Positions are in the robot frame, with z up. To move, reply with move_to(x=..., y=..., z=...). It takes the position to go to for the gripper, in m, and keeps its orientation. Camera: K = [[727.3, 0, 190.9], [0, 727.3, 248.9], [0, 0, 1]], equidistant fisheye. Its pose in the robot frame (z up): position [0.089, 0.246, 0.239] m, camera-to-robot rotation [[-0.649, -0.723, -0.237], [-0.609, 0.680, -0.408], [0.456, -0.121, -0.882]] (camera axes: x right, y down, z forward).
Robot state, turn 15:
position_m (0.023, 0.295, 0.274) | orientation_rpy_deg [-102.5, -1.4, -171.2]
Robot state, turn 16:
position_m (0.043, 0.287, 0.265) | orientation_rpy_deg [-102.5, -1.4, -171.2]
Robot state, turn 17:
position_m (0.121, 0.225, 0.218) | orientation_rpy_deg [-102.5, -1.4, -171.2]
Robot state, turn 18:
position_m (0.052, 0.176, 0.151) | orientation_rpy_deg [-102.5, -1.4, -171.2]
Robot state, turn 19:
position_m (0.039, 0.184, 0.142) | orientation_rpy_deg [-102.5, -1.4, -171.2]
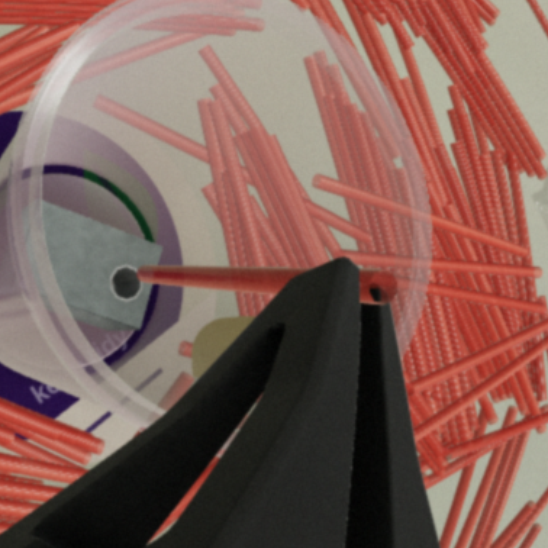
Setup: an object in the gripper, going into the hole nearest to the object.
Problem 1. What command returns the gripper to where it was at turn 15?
move_to(x=0.023, y=0.295, z=0.274)
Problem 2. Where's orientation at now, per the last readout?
[-102.5, -1.4, -171.2]
